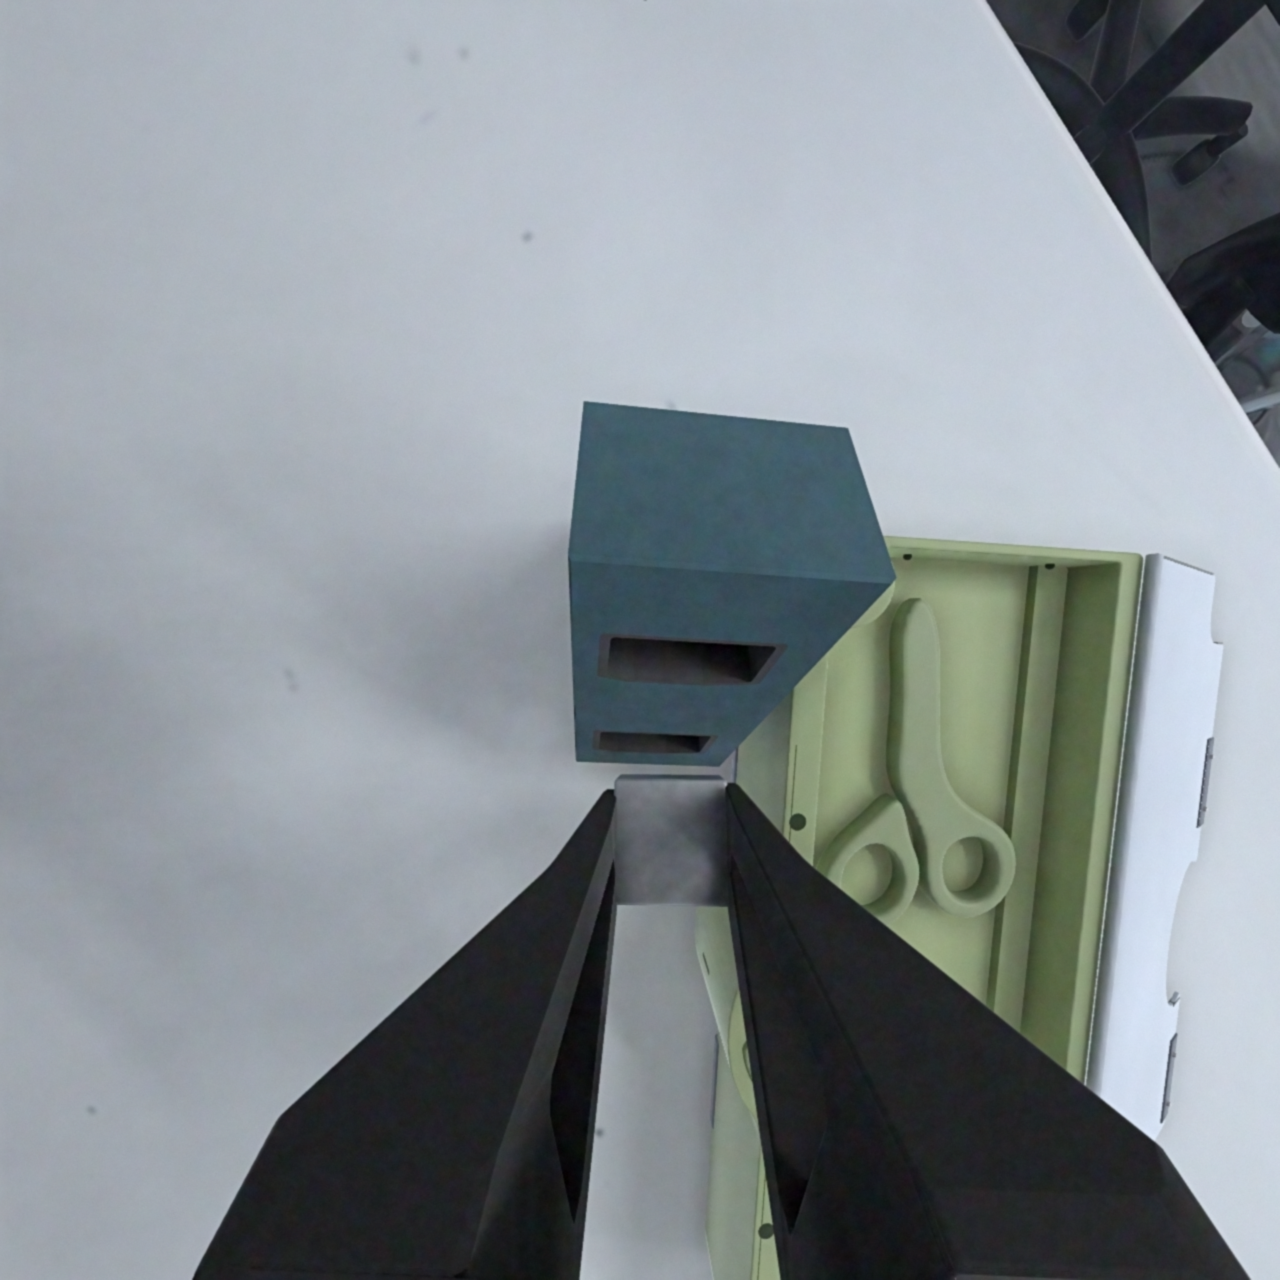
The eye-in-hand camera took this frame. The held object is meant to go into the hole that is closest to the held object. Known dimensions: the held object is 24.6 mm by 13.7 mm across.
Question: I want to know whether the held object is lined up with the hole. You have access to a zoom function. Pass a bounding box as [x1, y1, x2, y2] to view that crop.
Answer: [530, 660, 800, 930]
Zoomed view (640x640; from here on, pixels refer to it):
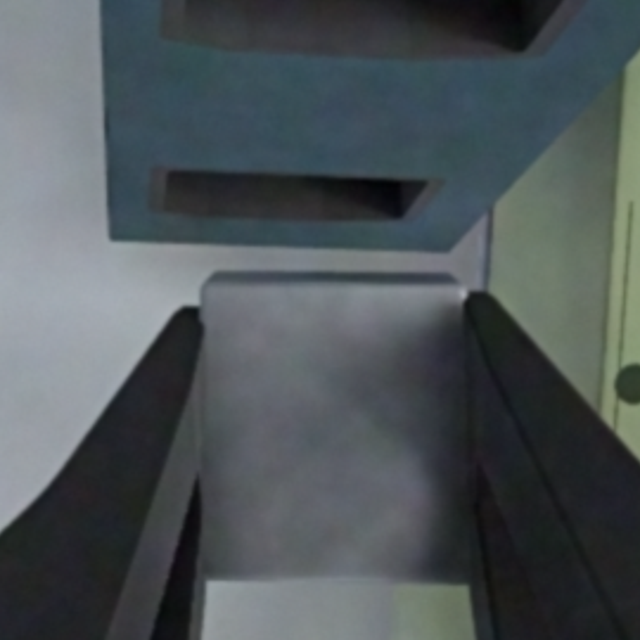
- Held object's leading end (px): (332, 276)
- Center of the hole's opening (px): (290, 198)
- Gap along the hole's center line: 8 mm
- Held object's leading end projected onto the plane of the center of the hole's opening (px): (330, 196)

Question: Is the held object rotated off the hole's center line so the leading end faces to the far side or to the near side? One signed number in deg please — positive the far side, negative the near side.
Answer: -19

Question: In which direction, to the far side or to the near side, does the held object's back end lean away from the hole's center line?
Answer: Far side

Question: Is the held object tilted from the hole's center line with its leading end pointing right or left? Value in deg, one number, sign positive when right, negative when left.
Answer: 1

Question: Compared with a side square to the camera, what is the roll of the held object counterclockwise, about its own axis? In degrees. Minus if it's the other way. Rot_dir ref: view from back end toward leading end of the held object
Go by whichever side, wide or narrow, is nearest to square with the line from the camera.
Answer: -1

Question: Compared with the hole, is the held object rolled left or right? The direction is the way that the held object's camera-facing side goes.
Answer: Left

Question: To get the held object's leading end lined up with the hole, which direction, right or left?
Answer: Left

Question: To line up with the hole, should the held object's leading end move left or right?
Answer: Left
